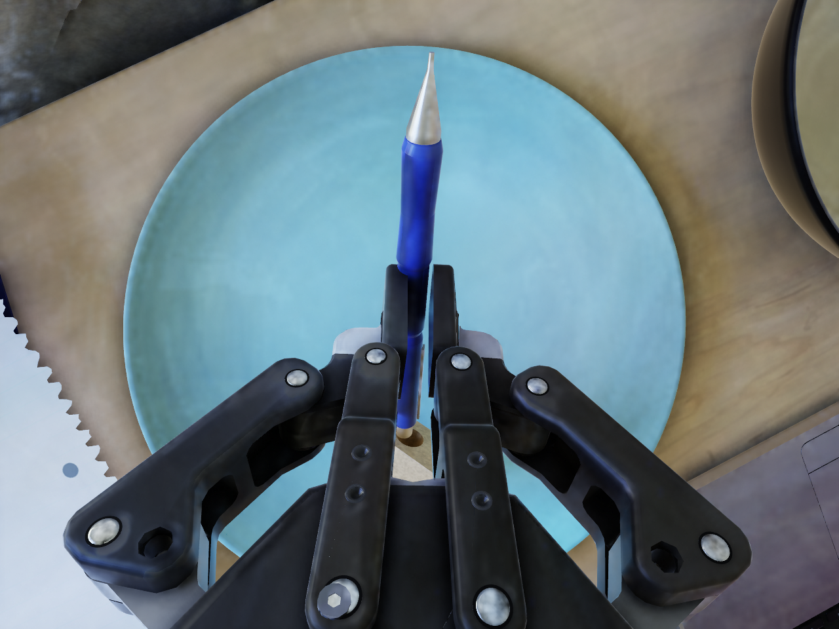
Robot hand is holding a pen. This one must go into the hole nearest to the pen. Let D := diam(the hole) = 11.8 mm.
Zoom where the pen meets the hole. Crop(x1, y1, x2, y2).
crop(340, 380, 450, 490)
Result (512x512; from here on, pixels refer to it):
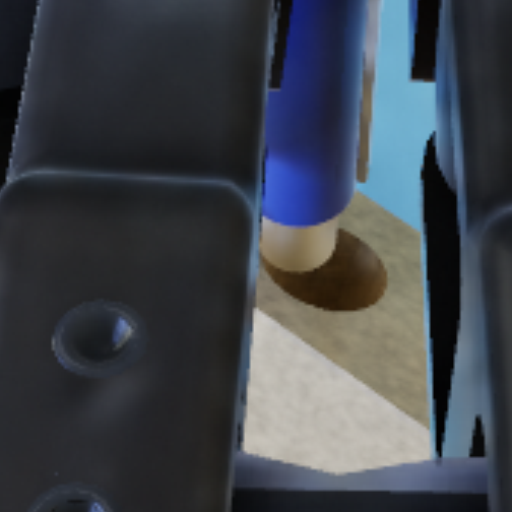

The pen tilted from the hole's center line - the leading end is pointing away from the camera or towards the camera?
Away

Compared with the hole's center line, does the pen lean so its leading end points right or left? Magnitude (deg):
10 degrees right

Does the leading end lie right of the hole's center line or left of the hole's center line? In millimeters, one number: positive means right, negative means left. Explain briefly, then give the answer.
Leading end at [296, 245], hole at [324, 265]
Gap along the axis ≈ 1.6 mm
Pushed straight in, it lands at [291, 259]
Its miss has a component of 33.1 px left
Scale that way ≈ 11.33 px/mm
Offset = 33.1 / 11.33 = 2.9 mm
=> -2.9
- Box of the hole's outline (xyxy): [260, 221, 387, 311]
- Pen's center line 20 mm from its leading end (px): [305, 98]
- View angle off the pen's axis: 36 degrees
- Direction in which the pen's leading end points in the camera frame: [-0.06, 0.75, 0.66]
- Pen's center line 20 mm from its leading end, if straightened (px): [361, 64]
